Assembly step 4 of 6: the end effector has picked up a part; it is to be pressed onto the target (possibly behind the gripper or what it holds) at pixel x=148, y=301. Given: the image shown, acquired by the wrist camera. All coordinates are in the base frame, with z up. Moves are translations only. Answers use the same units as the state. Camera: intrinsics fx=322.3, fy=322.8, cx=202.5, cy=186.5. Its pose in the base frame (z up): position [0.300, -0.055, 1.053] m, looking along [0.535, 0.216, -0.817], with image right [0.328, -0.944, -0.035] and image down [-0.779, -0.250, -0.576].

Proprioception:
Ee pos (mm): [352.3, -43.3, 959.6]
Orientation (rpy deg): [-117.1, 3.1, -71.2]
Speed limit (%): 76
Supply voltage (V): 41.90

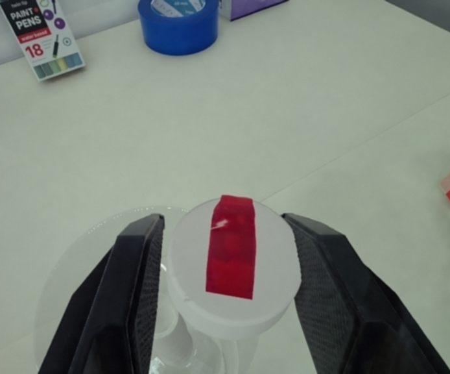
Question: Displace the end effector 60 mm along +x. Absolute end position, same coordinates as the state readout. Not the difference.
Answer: [412.3, -43.3, 959.6]
